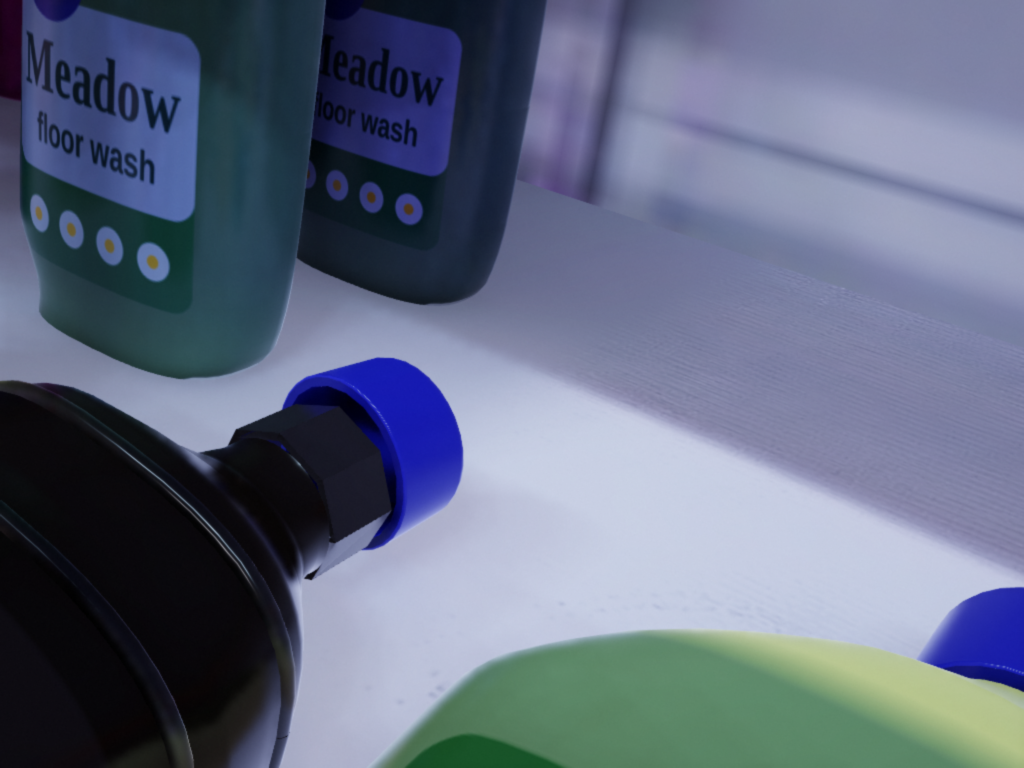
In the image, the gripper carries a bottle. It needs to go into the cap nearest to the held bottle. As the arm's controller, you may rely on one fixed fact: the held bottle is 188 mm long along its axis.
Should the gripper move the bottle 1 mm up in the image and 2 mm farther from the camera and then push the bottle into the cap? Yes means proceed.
No. Tilt the bottle's tail end 3° up in the image and 4° farther from the camera, pivoting on its leading end. Then make that move, and push it straight in.

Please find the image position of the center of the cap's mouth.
[338, 464]

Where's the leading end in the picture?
[331, 475]

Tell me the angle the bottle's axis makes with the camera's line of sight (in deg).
50°

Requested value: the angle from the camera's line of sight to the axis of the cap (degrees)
53°

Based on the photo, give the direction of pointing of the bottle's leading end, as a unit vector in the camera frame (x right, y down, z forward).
[0.57, -0.29, 0.77]

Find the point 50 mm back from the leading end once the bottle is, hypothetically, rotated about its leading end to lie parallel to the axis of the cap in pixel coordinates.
[60, 593]

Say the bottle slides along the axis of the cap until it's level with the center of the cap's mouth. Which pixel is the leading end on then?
[348, 467]

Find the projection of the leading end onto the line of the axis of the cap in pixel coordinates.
[322, 471]
